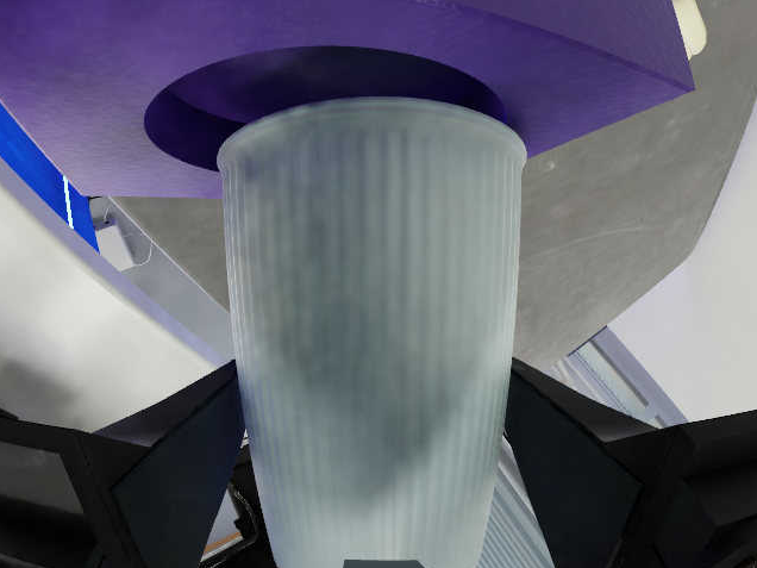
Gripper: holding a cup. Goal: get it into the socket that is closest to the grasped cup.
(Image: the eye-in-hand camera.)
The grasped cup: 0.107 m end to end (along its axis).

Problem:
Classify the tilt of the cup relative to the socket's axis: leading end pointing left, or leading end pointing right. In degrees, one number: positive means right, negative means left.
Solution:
+1

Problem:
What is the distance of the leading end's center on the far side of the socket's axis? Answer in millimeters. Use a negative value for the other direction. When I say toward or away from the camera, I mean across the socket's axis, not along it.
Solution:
+12.6

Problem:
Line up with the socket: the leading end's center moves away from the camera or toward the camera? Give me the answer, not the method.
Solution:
Toward

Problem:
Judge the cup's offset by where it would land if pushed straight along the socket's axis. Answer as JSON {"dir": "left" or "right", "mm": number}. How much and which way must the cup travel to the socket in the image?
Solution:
{"dir": "left", "mm": 12.0}

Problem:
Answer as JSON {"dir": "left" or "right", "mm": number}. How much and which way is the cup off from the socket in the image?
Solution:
{"dir": "right", "mm": 12.0}

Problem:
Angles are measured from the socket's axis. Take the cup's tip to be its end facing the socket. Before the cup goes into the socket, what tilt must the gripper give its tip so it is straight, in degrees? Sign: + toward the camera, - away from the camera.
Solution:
+3°

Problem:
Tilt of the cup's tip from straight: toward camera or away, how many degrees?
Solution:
Away, 3°
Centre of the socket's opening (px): (323, 136)
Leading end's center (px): (370, 164)
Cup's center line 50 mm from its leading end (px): (372, 351)
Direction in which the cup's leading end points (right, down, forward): [-0.02, -0.99, 0.15]
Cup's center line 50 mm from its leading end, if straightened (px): (374, 350)
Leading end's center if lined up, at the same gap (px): (323, 150)
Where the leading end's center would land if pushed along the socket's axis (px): (369, 151)
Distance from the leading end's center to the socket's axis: 17.4 mm
